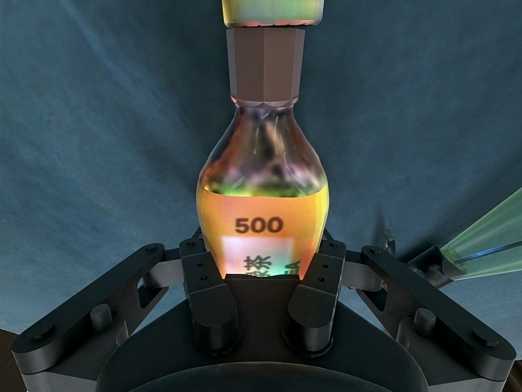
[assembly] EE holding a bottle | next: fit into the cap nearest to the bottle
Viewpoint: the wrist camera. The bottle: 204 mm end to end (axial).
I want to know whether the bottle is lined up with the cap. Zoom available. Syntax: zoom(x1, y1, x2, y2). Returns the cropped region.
zoom(110, 0, 390, 280)
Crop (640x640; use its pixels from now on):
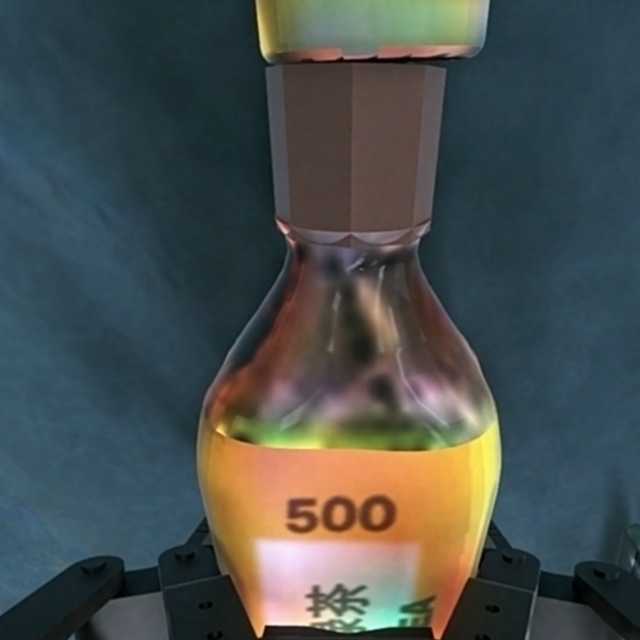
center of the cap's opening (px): [371, 61]
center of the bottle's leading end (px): [355, 67]
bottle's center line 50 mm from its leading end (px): [350, 364]
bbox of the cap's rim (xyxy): [276, 55, 469, 65]
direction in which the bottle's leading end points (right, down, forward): [0.01, -0.81, -0.59]
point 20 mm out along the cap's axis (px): [370, 206]
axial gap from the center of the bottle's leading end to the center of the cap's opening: 0.7 mm
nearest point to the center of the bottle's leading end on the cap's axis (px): [371, 67]
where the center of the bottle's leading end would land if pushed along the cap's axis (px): [355, 61]
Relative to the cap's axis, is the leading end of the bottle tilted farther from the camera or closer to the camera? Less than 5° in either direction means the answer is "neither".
neither
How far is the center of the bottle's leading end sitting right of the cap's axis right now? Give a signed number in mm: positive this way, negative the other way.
-2.5
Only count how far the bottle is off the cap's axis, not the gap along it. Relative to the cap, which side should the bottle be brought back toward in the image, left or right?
Right
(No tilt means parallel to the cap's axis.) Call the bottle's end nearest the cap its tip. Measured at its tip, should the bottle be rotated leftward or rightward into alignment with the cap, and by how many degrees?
Leftward, 2°
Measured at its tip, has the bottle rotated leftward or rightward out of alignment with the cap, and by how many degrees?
Rightward, 2°
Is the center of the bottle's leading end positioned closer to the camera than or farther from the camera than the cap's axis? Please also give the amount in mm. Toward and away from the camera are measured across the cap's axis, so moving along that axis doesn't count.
Hard to tell from this view: probably between 5.0 mm closer and 11.0 mm farther. I'd look again from closer, or from another side.
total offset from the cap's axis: 2.5 mm
